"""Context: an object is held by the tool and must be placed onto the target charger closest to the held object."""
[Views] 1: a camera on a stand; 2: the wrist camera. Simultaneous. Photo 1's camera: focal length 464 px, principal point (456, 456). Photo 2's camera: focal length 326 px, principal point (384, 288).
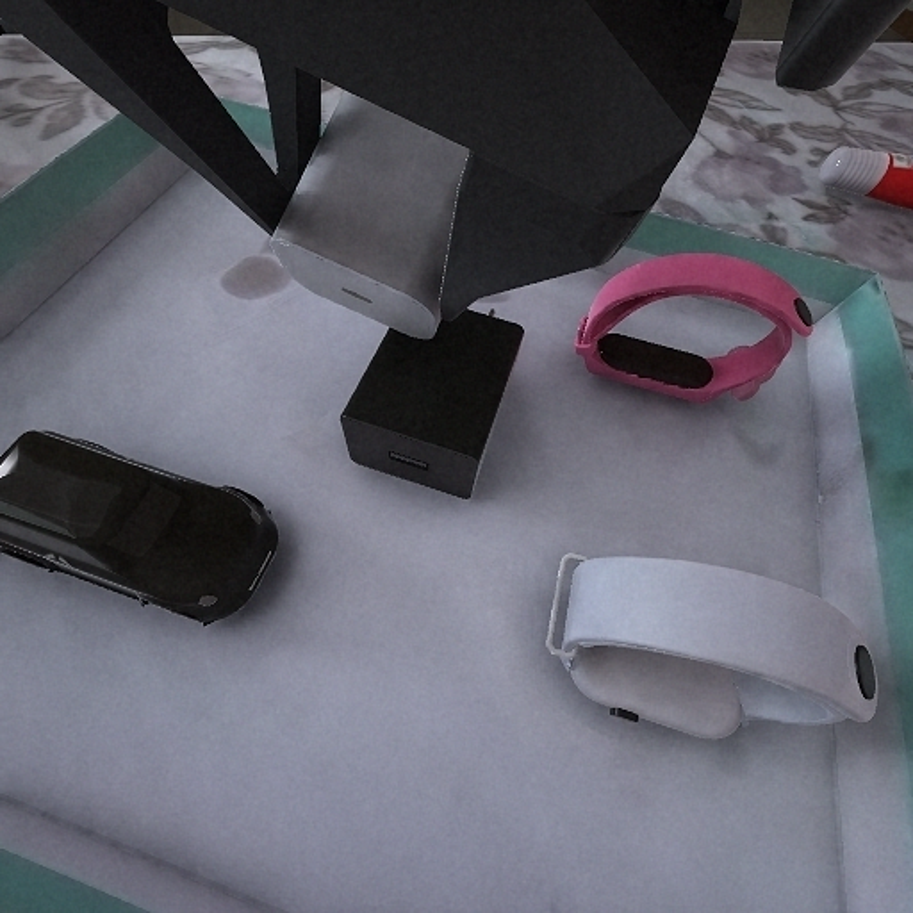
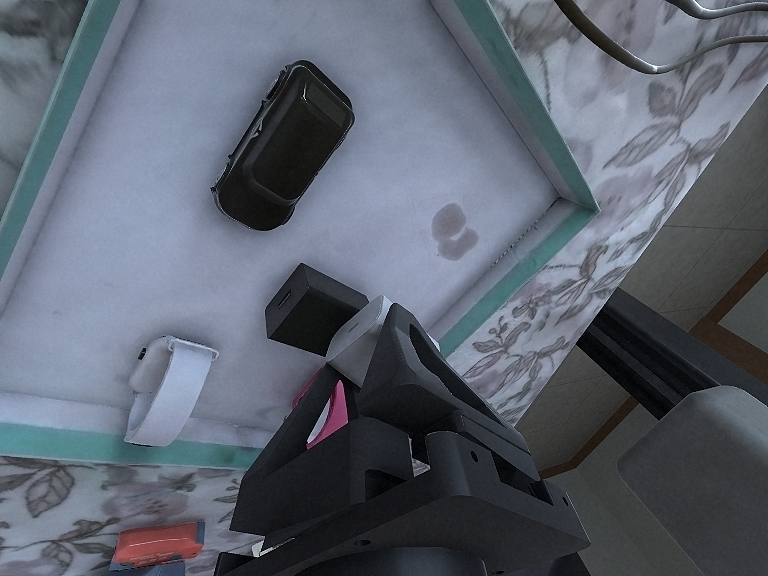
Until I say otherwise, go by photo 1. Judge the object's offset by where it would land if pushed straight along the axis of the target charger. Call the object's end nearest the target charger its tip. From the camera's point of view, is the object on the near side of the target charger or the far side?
The far side.
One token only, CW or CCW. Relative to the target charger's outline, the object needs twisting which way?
CCW
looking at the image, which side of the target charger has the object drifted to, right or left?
left
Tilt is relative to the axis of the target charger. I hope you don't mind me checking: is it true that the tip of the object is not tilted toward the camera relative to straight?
Yes
